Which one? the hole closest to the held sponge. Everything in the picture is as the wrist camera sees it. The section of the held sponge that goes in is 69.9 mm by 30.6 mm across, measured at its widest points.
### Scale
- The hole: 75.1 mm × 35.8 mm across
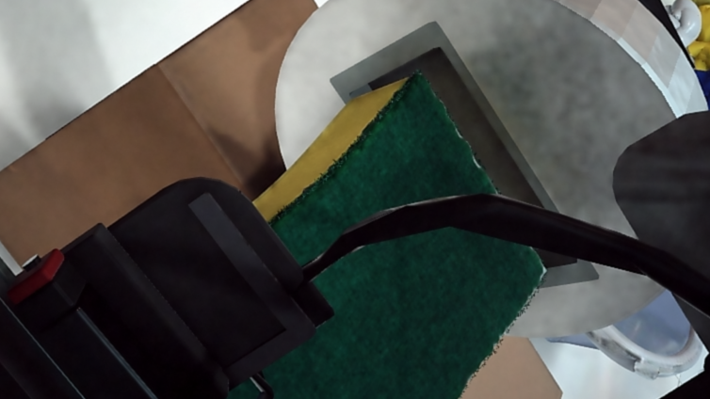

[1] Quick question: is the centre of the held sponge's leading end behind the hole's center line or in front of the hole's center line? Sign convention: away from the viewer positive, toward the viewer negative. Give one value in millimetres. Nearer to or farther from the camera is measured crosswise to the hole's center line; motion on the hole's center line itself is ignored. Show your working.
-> Leading end at [450, 179], hole at [460, 174]
Gap along the axis ≈ 4.9 mm
Pushed straight in, it lands at [456, 169]
Its miss has a component of 2.1 px toward the viewer
Scale that way ≈ 2.61 px/mm
Offset = 2.1 / 2.61 = 0.8 mm
So: -0.8
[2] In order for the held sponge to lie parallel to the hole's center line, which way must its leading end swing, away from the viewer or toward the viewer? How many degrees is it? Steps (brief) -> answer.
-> If it were straight, the held sponge would be seen about 42° from end-on
It's seen about 49° from end-on
Its back end leans 49 - 42 = 7° away from the viewer, so its leading end points toward the viewer
So: 7 degrees away
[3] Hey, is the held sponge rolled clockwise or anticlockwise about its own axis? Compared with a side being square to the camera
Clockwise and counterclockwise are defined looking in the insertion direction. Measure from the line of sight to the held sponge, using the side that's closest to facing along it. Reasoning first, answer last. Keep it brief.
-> Across its leading end, its midline runs from [386, 80] to [511, 272]
Square to the camera, that would run from [358, 103] to [547, 259]
So it's rolled about 26° clockwise
So: clockwise
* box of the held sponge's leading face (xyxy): [352, 65, 553, 275]
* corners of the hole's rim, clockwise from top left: [346, 90], [440, 45], [579, 262], [476, 282]
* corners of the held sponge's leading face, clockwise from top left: [352, 93], [423, 65], [553, 268], [473, 275]
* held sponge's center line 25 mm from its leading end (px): [404, 233]
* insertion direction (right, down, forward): [0.49, -0.52, 0.70]
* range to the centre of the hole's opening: 23.2 cm
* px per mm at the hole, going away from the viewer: 2.6
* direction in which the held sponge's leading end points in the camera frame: [0.60, -0.55, 0.58]
